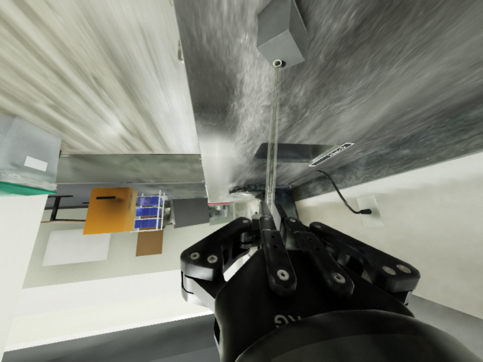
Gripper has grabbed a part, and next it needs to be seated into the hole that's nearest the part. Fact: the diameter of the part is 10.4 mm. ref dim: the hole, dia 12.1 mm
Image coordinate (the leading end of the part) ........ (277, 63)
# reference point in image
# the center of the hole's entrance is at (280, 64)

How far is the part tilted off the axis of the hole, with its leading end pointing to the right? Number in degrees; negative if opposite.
-1.2
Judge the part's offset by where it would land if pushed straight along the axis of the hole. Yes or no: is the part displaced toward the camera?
Yes
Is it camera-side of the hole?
Yes.
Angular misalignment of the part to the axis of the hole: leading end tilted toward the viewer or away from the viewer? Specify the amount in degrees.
away, 6.9 degrees
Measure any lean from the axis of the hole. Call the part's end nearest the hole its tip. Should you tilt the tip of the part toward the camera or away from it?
toward
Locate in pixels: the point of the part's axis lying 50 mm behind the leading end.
(274, 104)
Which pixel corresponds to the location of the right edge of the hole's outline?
(286, 64)
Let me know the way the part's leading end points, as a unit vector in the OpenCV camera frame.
[0.06, -1.00, 0.05]
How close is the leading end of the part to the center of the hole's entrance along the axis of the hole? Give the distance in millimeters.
0.8 mm
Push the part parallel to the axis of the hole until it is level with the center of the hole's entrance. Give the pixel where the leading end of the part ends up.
(277, 62)
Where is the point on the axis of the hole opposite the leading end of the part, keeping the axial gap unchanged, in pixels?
(280, 65)
